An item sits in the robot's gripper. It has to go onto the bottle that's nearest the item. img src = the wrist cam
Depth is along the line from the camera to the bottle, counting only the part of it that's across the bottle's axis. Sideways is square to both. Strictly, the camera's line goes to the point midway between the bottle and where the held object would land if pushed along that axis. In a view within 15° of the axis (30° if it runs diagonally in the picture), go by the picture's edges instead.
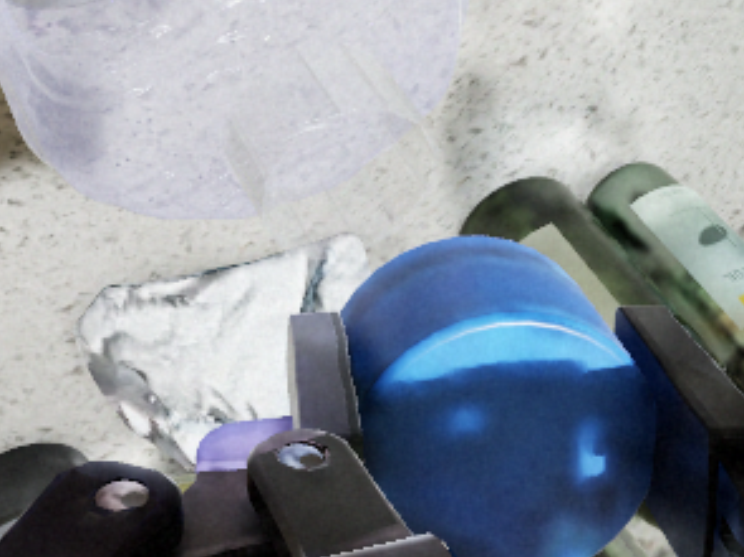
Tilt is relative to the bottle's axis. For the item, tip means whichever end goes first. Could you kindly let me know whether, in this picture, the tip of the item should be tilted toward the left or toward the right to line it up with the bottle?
The tip should be tilted toward the left.
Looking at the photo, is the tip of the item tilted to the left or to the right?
To the right.
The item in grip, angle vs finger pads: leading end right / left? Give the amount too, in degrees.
left, 2°
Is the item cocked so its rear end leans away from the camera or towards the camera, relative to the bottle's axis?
towards
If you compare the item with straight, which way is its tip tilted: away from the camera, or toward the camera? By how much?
Away from the camera, 25 degrees
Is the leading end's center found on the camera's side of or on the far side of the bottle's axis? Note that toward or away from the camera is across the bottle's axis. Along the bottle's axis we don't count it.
camera's side
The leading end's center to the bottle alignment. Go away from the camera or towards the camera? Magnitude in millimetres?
away, 6 mm
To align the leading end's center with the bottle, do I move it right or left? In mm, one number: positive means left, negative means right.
-1
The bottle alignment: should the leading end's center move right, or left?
right
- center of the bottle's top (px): (352, 186)
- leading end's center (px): (459, 360)
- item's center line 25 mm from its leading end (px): (501, 455)
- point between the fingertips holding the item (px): (472, 365)
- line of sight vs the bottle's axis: 46°
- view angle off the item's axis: 32°
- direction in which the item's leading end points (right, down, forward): [-0.07, -0.33, 0.94]
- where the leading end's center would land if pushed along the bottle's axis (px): (336, 170)
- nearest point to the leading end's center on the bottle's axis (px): (475, 374)
